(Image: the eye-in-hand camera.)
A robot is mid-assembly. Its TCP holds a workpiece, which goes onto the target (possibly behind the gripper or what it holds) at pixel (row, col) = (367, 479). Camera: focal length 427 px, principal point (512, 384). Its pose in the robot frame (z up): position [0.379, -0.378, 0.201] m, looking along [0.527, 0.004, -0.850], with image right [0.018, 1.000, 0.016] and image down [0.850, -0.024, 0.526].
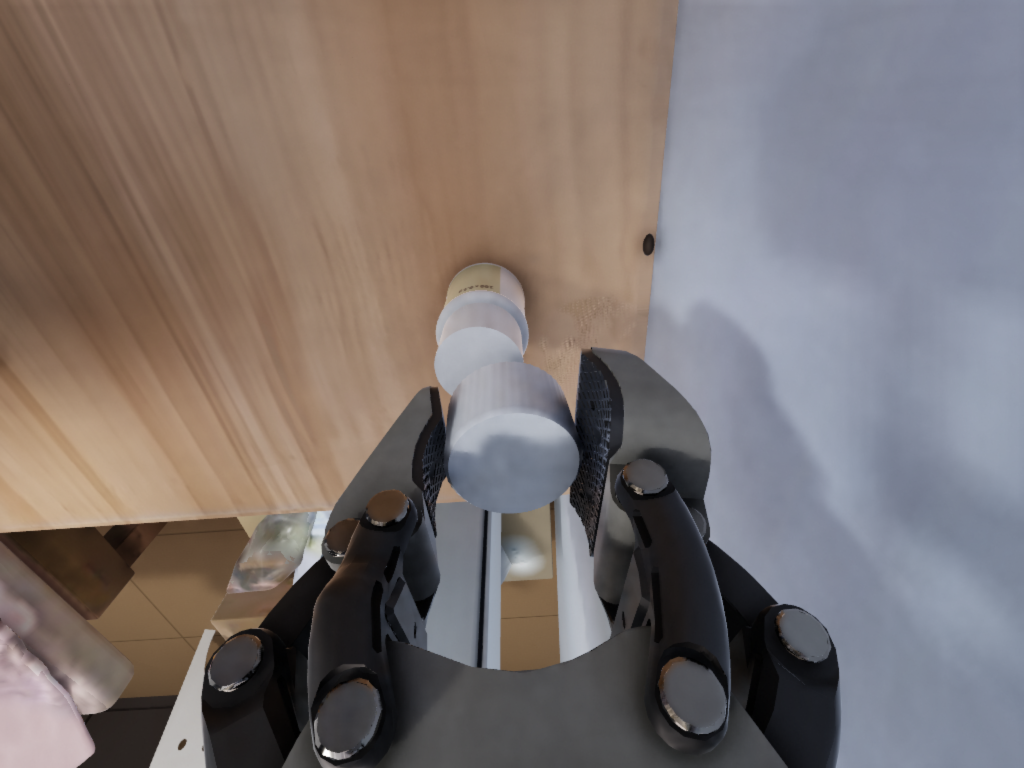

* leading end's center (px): (507, 414)
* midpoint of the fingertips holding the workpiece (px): (508, 390)
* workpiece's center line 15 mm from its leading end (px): (511, 445)
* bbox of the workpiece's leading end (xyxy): [447, 361, 566, 459]
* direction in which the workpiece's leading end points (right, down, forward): [-0.08, -0.51, 0.85]
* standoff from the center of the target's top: 27 mm
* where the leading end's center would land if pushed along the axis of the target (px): (507, 370)
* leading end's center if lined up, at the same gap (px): (474, 411)
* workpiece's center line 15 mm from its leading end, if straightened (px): (508, 445)
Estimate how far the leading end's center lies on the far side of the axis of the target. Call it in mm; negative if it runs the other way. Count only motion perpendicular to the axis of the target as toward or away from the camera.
1
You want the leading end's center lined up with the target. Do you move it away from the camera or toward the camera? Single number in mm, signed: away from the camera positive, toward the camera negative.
-1
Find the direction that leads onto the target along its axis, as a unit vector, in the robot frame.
[0.00, 0.00, -1.00]
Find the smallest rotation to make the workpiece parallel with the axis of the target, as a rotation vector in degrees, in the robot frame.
[4, 1, 0]
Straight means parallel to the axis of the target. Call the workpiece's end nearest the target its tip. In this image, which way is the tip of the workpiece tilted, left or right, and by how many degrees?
Left, 4 degrees
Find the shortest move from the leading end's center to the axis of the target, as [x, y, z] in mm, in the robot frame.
[-1.4, -10.0, 0.0]
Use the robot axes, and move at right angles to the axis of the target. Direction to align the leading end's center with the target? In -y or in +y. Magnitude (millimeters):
-y, 10 mm
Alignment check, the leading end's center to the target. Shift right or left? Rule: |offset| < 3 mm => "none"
left
